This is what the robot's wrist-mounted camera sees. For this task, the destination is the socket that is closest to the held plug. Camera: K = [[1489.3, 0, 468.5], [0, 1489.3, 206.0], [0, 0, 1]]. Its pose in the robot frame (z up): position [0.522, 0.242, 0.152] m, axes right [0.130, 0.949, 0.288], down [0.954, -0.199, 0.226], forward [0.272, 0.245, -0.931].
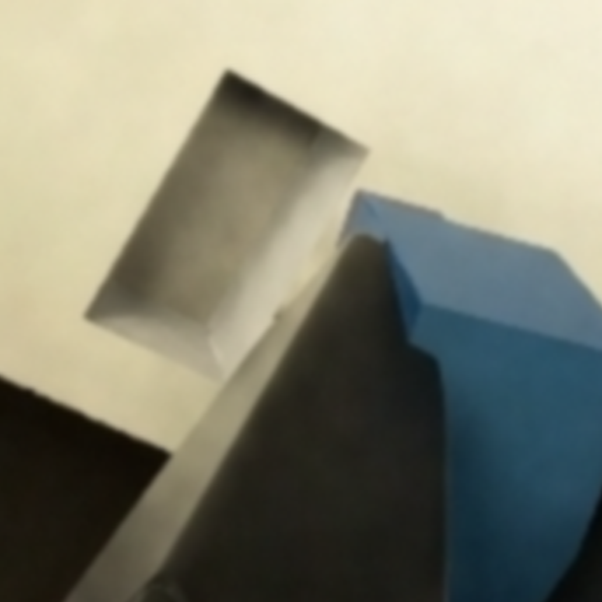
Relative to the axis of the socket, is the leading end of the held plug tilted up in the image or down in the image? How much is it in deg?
4° up
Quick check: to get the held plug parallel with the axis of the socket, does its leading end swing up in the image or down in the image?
Down
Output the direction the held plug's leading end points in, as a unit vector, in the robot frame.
[-0.06, 0.07, -1.00]
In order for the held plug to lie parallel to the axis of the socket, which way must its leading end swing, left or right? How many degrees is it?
4° left
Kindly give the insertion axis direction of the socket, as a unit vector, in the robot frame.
[0.00, 0.00, -1.00]
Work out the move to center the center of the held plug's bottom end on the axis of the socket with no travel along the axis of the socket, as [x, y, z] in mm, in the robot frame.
[-2.2, -6.2, 0.0]
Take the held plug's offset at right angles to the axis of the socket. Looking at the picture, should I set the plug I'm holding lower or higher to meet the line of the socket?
higher
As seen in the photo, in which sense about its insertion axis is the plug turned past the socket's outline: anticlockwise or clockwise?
anticlockwise
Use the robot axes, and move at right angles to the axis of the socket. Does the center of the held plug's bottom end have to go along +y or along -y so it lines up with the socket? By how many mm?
6.2 mm -y
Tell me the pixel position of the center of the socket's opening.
[228, 232]
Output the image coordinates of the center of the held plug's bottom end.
[372, 320]
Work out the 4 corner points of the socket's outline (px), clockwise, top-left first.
[226, 68], [371, 149], [231, 388], [82, 318]
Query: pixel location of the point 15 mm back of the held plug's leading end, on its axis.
[418, 421]
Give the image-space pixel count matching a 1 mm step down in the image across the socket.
12.8
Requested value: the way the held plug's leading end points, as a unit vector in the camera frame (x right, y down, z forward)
[-0.23, -0.30, 0.93]
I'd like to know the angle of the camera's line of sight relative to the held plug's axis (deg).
24
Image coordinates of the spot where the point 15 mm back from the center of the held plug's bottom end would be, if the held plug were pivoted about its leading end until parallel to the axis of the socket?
[434, 401]
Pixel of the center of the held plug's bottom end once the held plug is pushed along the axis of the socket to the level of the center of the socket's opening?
[313, 243]
